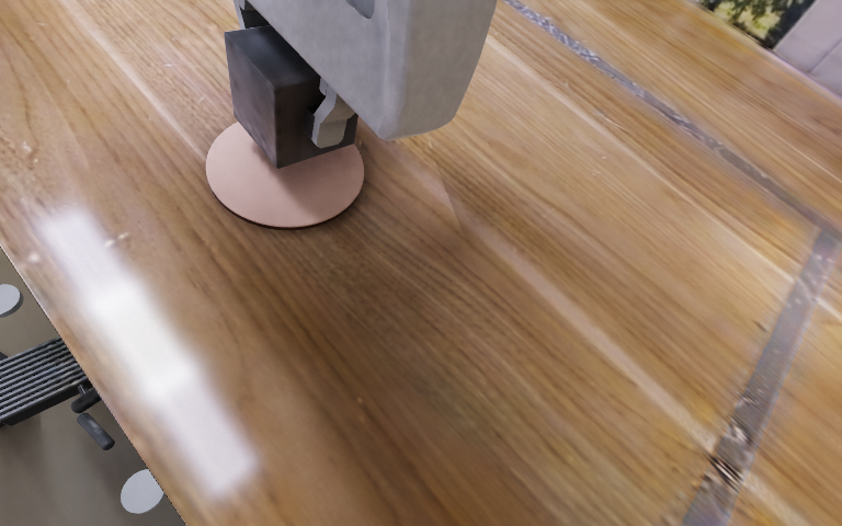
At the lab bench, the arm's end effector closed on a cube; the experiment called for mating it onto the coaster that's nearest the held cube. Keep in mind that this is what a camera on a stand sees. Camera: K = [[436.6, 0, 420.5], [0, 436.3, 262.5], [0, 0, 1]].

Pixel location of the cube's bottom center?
(295, 130)

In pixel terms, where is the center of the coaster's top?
(288, 164)

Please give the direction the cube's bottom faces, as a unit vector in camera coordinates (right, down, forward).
[-0.23, 0.57, 0.79]

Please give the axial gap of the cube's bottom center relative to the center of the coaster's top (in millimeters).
16 mm

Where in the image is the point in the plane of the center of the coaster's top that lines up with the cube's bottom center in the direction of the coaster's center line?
(296, 148)

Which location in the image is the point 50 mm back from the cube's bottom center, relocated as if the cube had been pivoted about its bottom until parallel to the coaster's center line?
(292, 60)

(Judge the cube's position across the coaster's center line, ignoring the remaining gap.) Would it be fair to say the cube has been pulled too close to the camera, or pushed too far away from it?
pushed

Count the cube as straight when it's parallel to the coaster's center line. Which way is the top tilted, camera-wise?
Away from the camera.

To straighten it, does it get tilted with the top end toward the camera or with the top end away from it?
Top toward

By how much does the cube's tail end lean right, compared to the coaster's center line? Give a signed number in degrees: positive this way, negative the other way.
2

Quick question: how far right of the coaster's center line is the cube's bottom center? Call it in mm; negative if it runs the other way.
5

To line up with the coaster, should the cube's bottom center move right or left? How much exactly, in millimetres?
left, 5 mm
